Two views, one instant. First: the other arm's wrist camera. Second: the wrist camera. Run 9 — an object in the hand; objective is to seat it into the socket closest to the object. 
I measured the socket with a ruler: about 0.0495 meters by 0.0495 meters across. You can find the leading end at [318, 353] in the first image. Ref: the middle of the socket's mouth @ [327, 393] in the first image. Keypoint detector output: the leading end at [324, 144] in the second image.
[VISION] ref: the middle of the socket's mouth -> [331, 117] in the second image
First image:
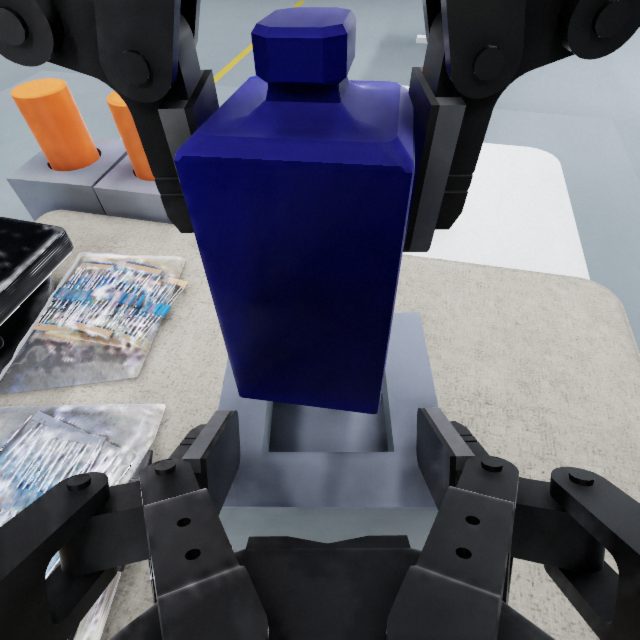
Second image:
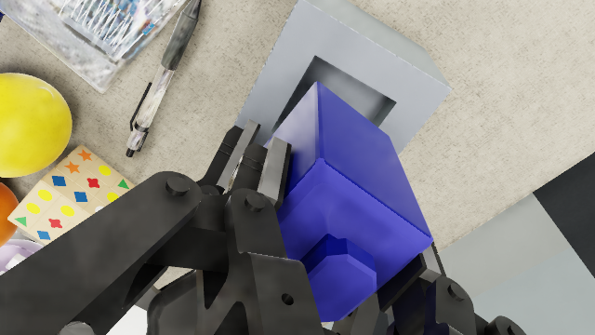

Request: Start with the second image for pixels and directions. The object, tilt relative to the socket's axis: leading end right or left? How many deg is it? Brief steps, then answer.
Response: Leading end at [324, 144]
50 mm back along its center line: [327, 201]
If it were straight, that would be at [321, 209]
The difference has a component of 5.9 px right
At about 2.75 px/mm, that's 5.9 / 2.75 = 2.1 mm
Its back end leans asin(2.1 / 50) = 2° that way, so its leading end points left
Answer: Left, 2°
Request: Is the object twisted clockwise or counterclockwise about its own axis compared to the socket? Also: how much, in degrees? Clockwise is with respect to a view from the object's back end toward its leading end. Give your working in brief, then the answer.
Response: Across its leading end, its midline runs from [286, 116] to [359, 170]
Matched to the socket, that would run from [282, 122] to [363, 165]
So it's rolled about 9° clockwise
Answer: Clockwise, 9°
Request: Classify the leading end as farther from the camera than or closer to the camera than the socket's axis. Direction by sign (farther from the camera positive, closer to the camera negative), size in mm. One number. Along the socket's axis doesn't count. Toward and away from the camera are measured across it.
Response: 0.0
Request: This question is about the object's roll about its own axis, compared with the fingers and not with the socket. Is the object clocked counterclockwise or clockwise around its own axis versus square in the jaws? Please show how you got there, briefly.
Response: Across its leading end, its midline runs from [286, 116] to [359, 170]
Square in the fingers, that would run from [282, 123] to [364, 164]
So it's rolled about 10° clockwise
Answer: Clockwise
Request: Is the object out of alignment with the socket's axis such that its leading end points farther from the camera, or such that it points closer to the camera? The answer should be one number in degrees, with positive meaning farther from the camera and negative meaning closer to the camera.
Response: 4
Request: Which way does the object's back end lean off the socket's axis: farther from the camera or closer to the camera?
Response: Closer
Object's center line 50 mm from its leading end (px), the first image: [313, 229]
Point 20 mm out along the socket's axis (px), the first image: [327, 366]
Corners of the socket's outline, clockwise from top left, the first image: [272, 345], [382, 345], [394, 452], [261, 452]
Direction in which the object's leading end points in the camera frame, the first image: [0.02, 0.71, 0.70]
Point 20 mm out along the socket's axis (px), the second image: [331, 134]
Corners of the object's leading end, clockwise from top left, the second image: [316, 79], [391, 137], [330, 200], [258, 151]
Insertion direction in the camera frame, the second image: [0.08, -0.52, 0.85]
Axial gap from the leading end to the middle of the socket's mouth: 30.6 mm
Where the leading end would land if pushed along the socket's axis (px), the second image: [325, 117]
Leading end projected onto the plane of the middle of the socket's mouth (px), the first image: [320, 397]
